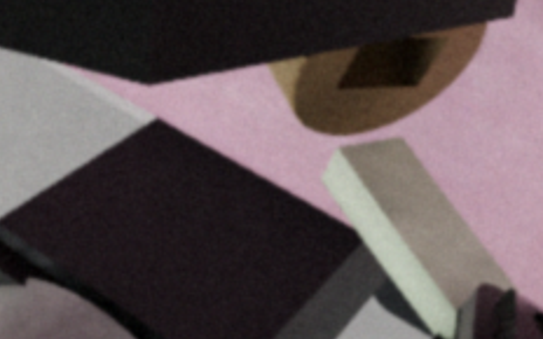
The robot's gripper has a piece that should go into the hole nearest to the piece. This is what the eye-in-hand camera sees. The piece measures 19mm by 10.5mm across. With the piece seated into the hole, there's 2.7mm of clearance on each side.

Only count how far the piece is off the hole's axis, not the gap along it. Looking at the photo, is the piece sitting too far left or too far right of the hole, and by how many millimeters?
Too far left, 16.7 mm
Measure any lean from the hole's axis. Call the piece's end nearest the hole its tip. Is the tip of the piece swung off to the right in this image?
No.
